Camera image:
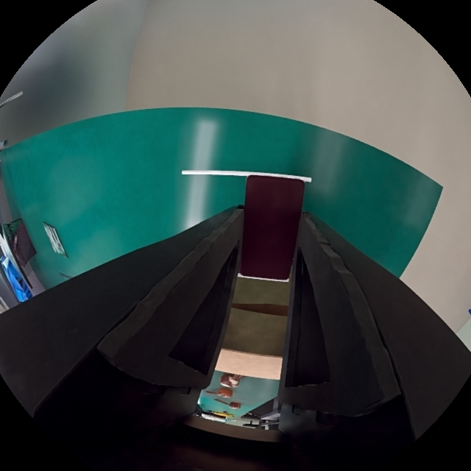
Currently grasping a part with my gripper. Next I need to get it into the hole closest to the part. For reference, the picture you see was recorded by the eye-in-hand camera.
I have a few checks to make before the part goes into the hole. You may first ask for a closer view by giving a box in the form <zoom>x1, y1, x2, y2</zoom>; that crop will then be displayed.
<zoom>70, 160, 360, 450</zoom>
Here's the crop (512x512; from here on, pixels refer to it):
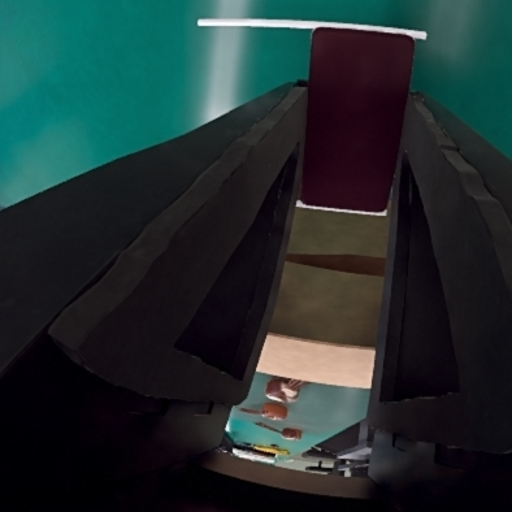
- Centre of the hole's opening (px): (345, 262)
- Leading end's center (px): (295, 206)
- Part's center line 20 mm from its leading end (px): (301, 128)
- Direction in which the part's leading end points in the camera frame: [-0.06, 0.96, 0.29]
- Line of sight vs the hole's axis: 40 degrees
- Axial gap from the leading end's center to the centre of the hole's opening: 32.6 mm
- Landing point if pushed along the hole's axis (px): (292, 282)
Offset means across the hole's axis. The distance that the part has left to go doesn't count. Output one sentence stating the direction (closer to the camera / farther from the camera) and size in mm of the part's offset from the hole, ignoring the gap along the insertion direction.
The part is 10.9 mm closer to the camera.
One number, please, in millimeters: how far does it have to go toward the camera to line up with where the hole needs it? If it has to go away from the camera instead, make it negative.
-10.9 mm
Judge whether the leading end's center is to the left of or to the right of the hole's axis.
Left
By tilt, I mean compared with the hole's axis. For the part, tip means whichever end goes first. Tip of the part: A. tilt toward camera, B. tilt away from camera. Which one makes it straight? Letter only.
B
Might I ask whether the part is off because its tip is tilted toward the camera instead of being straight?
Yes
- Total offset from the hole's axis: 19.3 mm
